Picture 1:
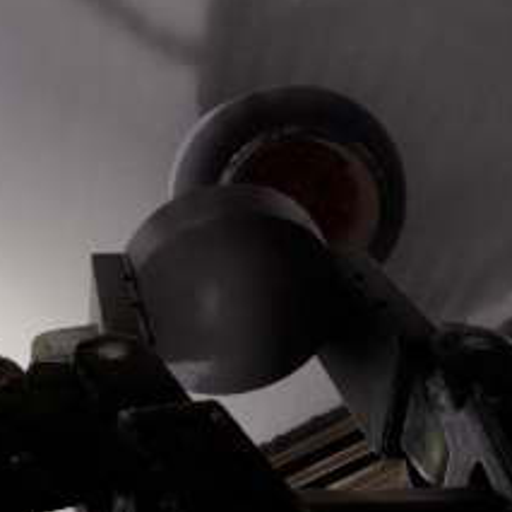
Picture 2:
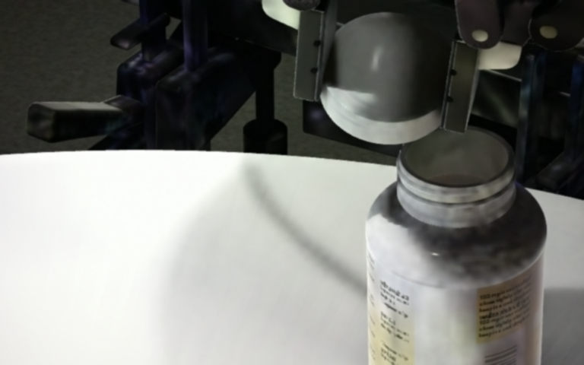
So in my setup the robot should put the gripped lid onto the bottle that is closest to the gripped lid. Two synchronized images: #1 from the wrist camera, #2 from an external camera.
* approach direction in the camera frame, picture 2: [0.04, 0.82, 0.57]
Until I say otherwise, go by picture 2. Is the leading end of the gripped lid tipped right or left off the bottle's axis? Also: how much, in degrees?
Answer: left, 4°
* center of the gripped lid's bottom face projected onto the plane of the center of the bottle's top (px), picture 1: x=211, y=257
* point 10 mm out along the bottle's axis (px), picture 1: x=312, y=216
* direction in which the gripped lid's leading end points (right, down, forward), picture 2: [-0.02, 0.53, 0.85]
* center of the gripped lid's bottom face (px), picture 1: x=220, y=278
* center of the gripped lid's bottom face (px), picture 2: x=386, y=88
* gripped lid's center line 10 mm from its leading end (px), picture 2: x=389, y=68
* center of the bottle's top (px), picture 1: x=304, y=211
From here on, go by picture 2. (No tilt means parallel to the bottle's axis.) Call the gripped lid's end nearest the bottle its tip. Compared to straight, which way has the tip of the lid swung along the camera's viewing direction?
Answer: Away from the camera
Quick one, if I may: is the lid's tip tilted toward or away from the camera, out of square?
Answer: Away
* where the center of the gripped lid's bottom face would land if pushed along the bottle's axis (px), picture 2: x=387, y=168
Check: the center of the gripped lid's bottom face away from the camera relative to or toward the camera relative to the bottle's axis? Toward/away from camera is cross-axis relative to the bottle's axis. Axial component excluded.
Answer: toward
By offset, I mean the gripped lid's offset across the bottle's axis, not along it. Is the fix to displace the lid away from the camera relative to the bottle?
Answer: Yes
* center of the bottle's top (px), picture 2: x=456, y=155
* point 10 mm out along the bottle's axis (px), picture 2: x=457, y=128
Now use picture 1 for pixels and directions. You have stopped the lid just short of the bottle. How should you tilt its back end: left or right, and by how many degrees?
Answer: Left, 8°
